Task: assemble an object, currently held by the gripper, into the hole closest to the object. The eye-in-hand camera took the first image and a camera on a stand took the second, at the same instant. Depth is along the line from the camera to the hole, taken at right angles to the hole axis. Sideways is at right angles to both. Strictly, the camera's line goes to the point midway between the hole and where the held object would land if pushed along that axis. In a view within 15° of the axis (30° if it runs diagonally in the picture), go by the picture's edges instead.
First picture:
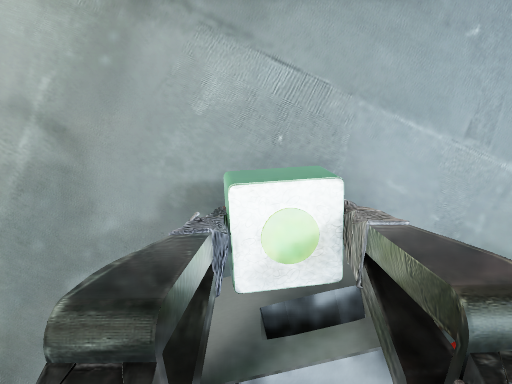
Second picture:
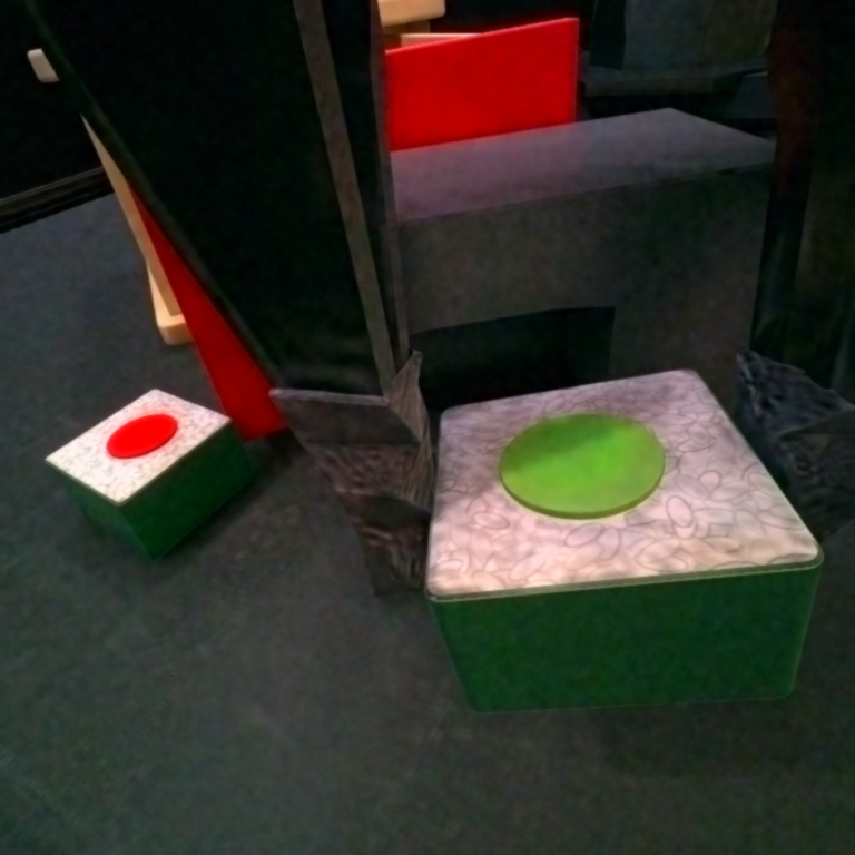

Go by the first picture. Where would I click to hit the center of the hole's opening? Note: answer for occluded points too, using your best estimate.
(315, 310)
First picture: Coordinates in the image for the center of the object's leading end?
(282, 274)
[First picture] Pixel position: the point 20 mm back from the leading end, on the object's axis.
(281, 221)
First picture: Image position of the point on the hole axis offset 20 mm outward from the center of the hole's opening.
(304, 258)
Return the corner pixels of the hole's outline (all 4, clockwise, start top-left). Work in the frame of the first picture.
(258, 307), (360, 283), (383, 314), (262, 342)
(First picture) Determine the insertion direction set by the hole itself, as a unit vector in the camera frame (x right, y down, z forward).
[0.22, 0.96, 0.17]
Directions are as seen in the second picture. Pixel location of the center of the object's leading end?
(569, 444)
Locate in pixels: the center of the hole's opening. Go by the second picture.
(496, 385)
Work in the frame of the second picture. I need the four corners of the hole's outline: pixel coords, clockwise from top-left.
(369, 339), (615, 298), (603, 424), (394, 460)
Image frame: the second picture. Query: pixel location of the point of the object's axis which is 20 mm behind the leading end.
(591, 534)
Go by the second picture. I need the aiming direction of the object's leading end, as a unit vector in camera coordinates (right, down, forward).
[0.07, -0.56, 0.83]
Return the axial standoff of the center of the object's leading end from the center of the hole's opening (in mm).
14.5
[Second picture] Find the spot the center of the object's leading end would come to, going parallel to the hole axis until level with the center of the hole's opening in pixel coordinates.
(543, 394)
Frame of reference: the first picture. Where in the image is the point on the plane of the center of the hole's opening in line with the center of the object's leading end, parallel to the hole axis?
(291, 311)
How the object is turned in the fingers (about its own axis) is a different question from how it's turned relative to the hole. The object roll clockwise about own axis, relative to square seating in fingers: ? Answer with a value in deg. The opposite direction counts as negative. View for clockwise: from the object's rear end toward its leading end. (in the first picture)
-10
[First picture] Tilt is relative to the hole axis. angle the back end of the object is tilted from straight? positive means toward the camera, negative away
+4°
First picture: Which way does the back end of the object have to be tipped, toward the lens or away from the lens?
Away from the lens
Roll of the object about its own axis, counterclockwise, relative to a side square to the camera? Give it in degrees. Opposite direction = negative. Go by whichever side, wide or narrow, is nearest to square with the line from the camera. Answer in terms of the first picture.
12
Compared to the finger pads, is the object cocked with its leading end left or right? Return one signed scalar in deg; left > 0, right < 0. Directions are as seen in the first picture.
-1
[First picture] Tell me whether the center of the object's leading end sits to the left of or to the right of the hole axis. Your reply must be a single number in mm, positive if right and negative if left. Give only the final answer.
-8.6
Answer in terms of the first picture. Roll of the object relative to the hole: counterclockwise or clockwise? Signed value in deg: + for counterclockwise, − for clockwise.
6
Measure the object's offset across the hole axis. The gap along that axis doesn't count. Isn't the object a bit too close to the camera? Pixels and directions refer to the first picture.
No
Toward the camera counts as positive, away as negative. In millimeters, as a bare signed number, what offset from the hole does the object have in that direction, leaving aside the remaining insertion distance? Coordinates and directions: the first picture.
-3.1
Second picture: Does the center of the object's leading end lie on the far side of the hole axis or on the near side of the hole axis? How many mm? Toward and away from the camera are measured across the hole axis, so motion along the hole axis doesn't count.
6.1 mm to the far side
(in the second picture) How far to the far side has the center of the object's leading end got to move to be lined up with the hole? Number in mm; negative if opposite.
-6.1
